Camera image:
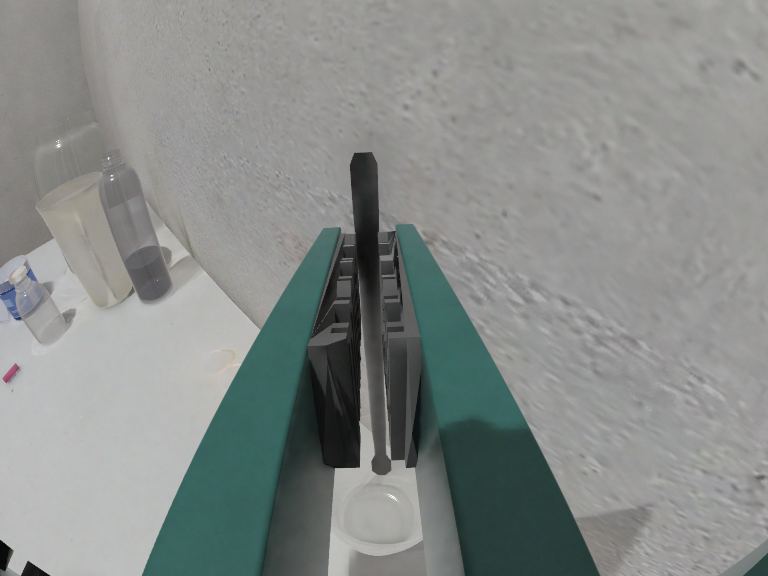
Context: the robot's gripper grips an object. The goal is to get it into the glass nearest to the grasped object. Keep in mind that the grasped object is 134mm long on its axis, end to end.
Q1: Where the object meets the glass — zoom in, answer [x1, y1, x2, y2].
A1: [220, 286, 510, 576]
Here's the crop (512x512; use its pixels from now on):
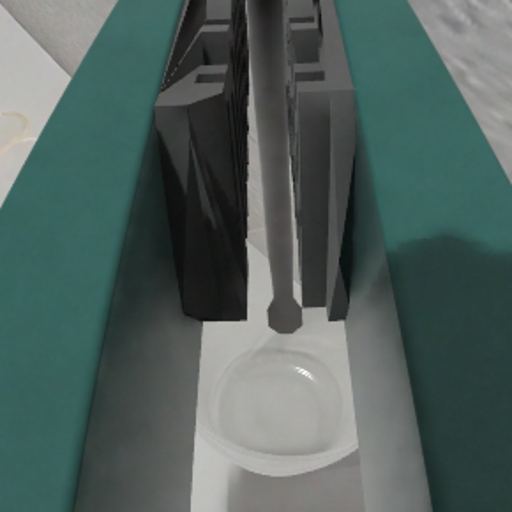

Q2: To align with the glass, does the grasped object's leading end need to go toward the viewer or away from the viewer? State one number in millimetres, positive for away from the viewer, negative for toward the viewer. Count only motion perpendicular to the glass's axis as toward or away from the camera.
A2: 0.1

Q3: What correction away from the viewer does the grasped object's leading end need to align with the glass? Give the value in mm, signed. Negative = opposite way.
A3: 0.1

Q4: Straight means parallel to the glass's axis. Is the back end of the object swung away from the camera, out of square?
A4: Yes

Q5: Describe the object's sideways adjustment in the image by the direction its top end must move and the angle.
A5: Right, 3.9°

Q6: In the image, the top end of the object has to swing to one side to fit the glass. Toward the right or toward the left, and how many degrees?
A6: Toward the right, 3.9°
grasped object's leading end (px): (286, 332)
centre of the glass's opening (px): (290, 335)
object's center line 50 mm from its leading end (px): (278, 219)
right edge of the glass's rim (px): (415, 342)
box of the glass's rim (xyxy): [163, 229, 414, 454]
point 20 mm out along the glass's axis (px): (293, 308)
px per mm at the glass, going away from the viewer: 3.5
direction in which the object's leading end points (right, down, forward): [0.03, 0.84, 0.54]
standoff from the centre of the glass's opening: 2.2 mm
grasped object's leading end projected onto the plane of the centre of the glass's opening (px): (285, 335)
